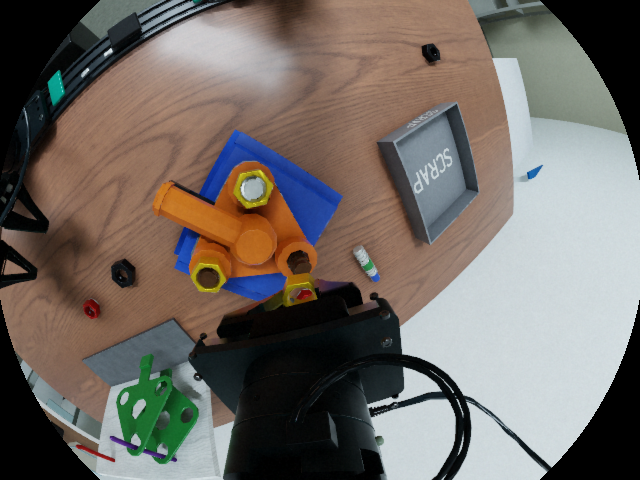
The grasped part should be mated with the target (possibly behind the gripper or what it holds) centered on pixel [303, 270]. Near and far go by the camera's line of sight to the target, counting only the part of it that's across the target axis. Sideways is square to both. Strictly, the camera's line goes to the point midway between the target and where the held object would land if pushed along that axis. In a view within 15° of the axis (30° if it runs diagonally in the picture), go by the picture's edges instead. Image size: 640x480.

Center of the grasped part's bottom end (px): (301,288)
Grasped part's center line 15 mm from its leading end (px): (301,298)
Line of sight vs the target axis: 33°
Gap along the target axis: 26 mm
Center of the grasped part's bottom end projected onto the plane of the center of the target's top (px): (293,274)

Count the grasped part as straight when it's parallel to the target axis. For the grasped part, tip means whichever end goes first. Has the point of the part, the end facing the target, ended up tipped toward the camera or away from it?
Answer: Away from it

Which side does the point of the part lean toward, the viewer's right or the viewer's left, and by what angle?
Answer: The viewer's right, 14°

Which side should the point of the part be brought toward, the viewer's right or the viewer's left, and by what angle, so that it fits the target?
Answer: The viewer's left, 14°

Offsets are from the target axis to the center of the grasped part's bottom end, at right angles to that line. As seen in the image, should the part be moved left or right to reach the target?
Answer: Right

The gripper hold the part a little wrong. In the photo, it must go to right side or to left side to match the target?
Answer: Right side
